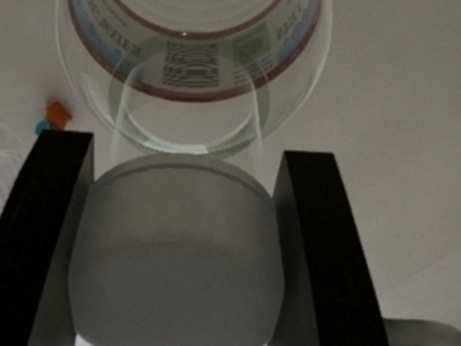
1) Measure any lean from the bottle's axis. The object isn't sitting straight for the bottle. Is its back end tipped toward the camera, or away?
Toward
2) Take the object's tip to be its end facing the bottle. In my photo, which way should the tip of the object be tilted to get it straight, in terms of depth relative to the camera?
Toward the camera
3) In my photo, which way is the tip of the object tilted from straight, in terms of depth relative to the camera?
Away from the camera
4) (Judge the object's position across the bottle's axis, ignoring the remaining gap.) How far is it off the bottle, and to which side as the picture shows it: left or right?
0.7 mm to the left
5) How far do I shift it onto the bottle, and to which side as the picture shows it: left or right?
0.7 mm to the right
